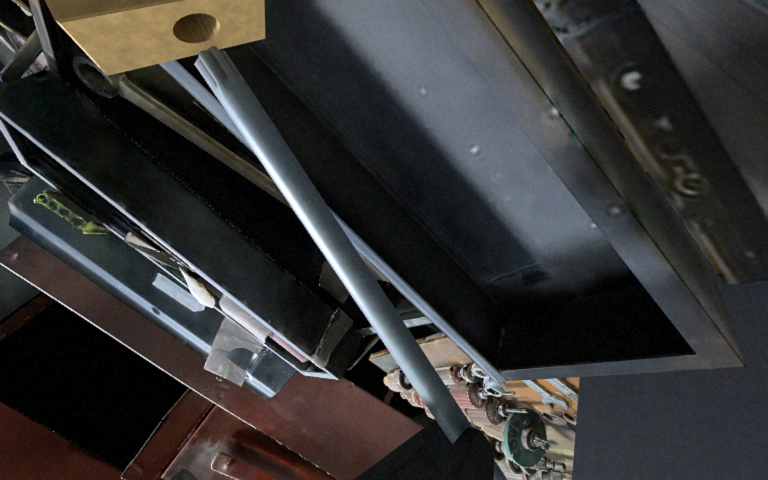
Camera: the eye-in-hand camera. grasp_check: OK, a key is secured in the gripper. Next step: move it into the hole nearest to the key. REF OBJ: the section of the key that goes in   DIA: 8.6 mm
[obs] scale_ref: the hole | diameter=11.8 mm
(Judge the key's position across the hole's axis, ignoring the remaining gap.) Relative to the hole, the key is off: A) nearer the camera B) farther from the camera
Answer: A
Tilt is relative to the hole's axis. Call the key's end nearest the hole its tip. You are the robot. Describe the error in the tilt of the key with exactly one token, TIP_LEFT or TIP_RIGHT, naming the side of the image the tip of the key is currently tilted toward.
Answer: TIP_LEFT
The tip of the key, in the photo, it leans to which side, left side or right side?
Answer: left
